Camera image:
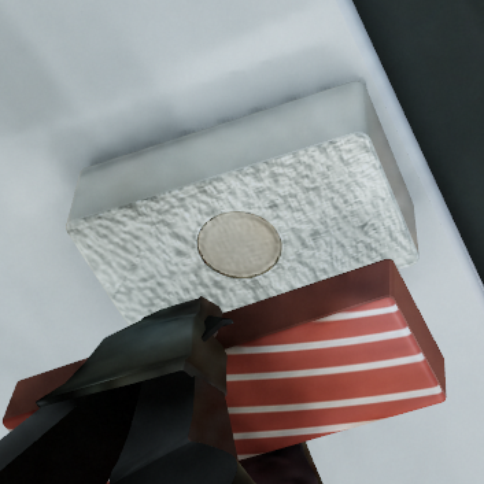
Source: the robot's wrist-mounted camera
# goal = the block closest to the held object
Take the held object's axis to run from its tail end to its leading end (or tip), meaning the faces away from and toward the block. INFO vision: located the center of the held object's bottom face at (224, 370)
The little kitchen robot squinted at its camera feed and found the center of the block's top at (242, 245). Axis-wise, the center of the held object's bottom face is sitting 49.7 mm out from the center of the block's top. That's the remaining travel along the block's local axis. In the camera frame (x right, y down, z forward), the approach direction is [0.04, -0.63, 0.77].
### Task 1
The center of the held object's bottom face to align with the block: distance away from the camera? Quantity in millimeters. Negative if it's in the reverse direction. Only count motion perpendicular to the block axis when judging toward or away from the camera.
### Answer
10.1
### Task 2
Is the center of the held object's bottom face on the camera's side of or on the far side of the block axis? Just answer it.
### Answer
Camera's side
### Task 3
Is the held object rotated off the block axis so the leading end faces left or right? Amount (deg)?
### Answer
Right, 1°
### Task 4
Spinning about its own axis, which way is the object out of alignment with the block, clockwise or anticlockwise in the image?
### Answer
It's out anticlockwise.
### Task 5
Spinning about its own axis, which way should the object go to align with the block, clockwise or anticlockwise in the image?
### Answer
It should go clockwise.
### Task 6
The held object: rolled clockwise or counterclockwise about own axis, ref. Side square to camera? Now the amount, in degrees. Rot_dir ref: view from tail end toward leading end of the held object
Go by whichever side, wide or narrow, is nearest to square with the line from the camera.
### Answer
Counterclockwise, 35°
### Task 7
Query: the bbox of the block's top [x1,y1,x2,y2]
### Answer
[61, 128, 421, 343]
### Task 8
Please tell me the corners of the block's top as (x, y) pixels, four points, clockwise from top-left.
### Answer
(61, 225), (364, 128), (421, 265), (139, 343)
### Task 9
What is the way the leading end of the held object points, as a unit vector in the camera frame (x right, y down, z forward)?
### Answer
[0.06, -0.62, 0.78]
